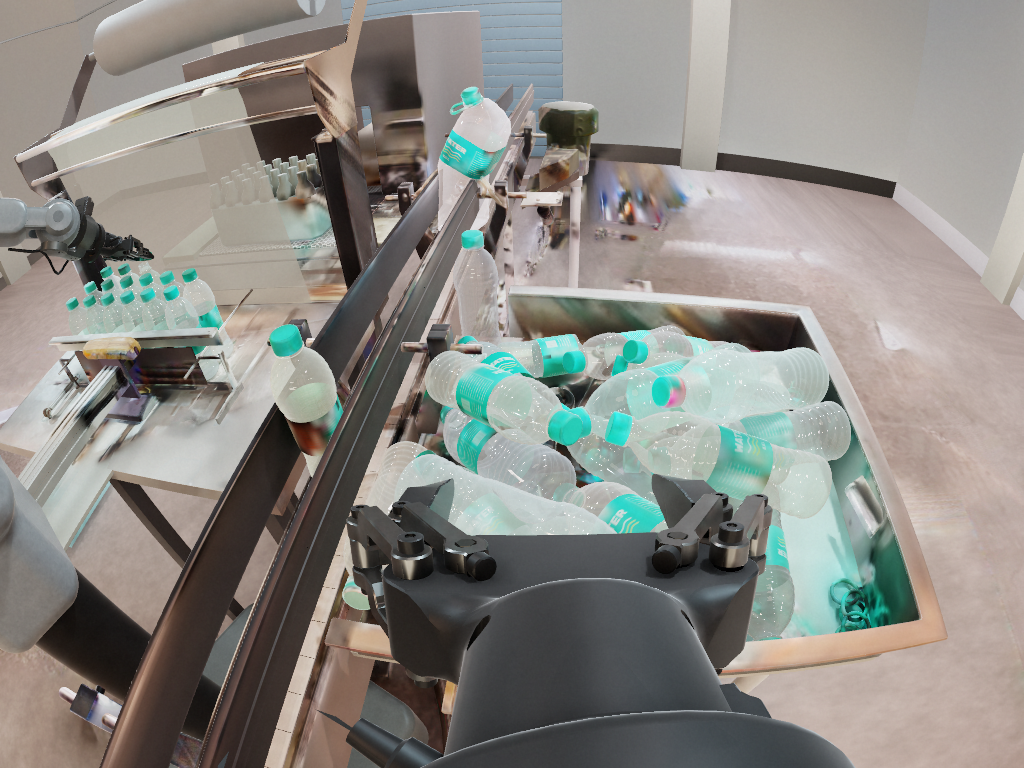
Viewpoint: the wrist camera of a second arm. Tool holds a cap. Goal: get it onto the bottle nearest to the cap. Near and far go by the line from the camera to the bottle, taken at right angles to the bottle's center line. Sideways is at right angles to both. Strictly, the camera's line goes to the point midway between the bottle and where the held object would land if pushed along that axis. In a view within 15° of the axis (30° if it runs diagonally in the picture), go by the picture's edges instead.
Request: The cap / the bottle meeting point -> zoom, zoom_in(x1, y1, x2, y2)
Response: zoom_in(90, 210, 190, 310)
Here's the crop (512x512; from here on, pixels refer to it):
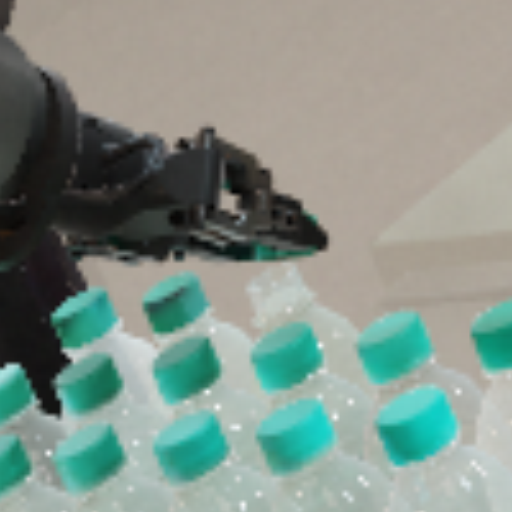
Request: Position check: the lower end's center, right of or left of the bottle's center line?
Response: right
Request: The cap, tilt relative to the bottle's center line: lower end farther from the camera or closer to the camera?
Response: closer
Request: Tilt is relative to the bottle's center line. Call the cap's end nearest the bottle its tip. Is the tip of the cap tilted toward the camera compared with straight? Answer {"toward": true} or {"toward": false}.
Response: {"toward": true}
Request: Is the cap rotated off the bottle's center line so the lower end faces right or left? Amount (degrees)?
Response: 19.6 degrees left
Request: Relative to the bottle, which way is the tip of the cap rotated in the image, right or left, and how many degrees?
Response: Left, 19.6 degrees
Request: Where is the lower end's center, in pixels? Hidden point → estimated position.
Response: (286, 256)
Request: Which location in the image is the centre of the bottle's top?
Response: (271, 276)
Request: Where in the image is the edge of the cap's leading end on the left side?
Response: (254, 259)
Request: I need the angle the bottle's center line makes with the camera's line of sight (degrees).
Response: 72.6
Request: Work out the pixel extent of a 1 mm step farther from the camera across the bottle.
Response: 0.6
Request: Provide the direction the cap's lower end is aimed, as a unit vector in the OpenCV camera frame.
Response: [0.05, 0.98, 0.18]
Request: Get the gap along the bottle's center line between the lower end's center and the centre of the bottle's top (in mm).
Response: 8.7
